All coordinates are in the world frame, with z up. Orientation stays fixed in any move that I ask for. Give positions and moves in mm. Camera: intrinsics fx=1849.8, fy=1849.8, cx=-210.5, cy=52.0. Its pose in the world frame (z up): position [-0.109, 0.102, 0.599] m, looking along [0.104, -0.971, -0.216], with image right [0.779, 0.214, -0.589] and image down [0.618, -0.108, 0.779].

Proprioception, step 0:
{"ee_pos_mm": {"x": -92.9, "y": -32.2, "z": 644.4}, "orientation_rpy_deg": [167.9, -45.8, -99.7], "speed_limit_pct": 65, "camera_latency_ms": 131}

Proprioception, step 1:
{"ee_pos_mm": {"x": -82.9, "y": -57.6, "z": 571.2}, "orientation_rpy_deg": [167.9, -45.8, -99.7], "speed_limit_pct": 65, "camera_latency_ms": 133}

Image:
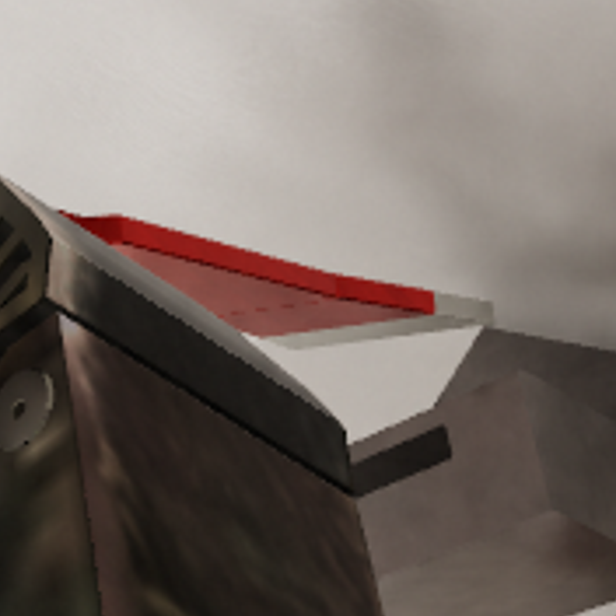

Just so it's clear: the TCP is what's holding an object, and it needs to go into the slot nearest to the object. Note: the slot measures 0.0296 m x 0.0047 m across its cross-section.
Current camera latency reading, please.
133 ms
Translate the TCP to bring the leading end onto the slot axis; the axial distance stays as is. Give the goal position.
{"x": -78.0, "y": -57.7, "z": 590.9}
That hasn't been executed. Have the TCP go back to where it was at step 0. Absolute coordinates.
{"x": -92.9, "y": -32.2, "z": 644.4}
